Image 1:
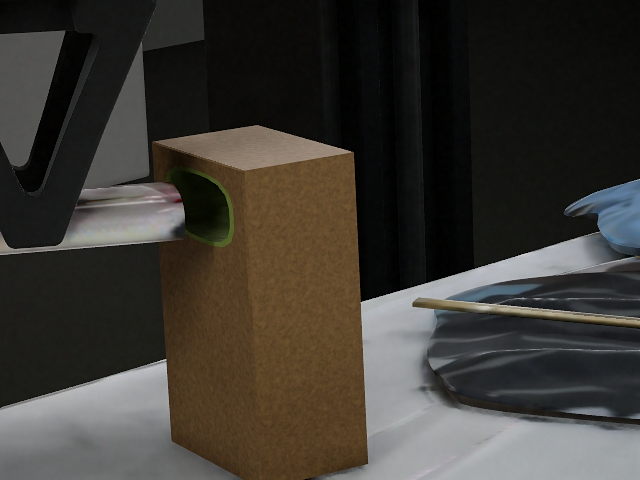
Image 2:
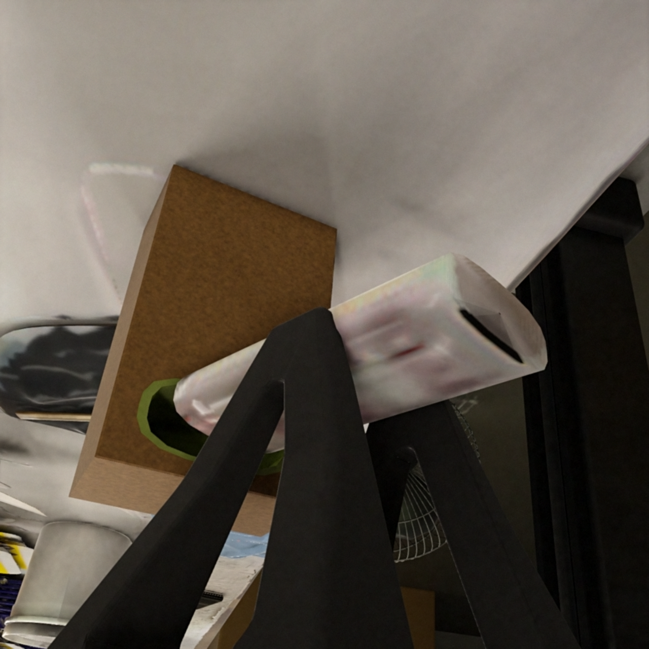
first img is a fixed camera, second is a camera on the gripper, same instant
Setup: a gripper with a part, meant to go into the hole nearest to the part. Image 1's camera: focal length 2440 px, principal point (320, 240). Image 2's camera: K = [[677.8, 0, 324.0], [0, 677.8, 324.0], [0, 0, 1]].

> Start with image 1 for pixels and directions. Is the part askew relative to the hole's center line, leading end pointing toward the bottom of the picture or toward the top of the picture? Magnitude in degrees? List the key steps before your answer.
Leading end at (176, 210)
20 mm back along its center line: (104, 216)
If it were straight, that would be at (110, 221)
The difference has a component of 6.6 px toward the top of the picture
At about 3.66 px/mm, that's 6.6 / 3.66 = 1.8 mm
Its rear end leans asin(1.8 / 20) = 5° that way, so its leading end points toward the bottom of the picture
=> 5° down

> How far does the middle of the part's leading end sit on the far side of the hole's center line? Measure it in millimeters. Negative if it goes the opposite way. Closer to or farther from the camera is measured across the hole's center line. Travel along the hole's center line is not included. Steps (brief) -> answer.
Image 1: leading end at (176, 210), hole at (198, 206)
Image 2: leading end at (228, 416), hole at (219, 426)
Let g be the gap along the axis, d the offset away from image 1's camera, and s the offset downward in image 1
s ≈ 0.0 mm
In image 1 it looks 6.4 mm out along the axis: 0.89 g + 0.45 d = 6.4
In image 2 it looks -0.3 mm across the axis (down is positive): 0.68 d - 0.73 s = -0.3
Solving: g = 7.4 mm, d = -0.4 mm
=> -0.4

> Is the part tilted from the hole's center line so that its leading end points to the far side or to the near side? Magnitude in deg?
18° to the near side
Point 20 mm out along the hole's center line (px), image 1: (134, 217)
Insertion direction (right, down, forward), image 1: [0.86, -0.16, 0.49]
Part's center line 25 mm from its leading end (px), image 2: (302, 388)
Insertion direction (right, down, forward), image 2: [-0.46, 0.45, 0.77]
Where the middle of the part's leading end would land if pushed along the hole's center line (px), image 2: (218, 426)
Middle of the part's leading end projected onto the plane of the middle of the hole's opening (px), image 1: (199, 206)

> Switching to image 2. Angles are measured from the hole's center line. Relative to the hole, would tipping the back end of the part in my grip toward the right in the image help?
No

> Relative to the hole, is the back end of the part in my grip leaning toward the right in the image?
Yes
